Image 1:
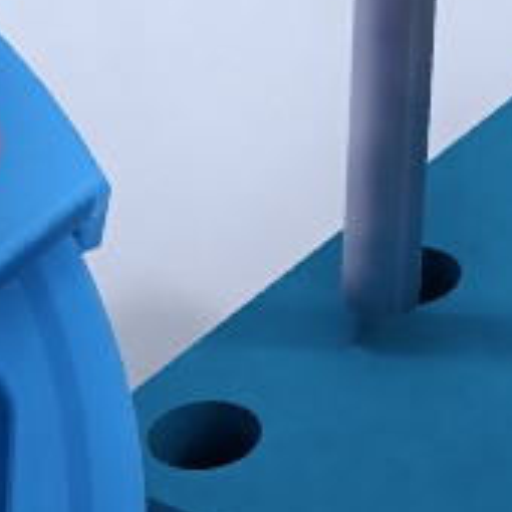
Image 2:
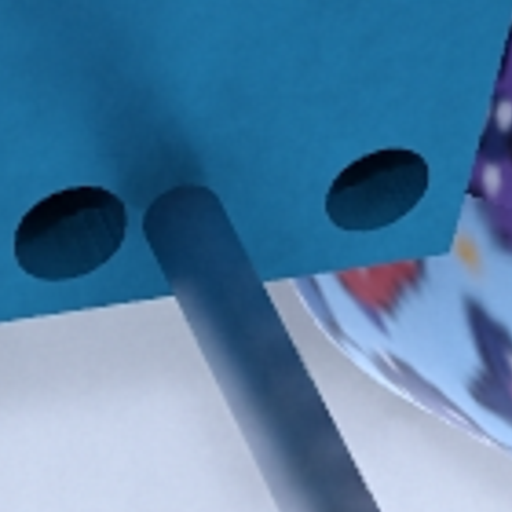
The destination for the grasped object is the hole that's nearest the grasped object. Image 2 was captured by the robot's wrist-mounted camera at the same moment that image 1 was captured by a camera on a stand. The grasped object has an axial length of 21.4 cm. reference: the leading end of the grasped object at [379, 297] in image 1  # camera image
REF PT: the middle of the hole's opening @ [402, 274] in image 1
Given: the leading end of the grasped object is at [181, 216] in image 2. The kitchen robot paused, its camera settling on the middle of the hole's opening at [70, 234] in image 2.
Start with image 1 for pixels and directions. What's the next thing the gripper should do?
Swing the grasped object's rear end 9 degrees left and 3 degrees farther from the camera, pivoting on its leading end. Shift the grasped object 1.9 mm right and 7.5 mm farther from the camera. Then guide it straight in.
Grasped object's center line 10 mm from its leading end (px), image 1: [390, 187]
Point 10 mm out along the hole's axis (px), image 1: [393, 165]
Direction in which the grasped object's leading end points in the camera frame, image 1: [-0.07, 0.87, 0.48]
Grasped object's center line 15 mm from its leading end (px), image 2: [247, 341]
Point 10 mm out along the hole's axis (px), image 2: [116, 330]
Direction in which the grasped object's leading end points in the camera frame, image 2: [-0.38, -0.64, 0.67]
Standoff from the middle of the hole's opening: 3.1 mm
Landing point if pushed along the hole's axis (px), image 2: [167, 188]
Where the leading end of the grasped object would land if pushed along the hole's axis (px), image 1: [382, 331]
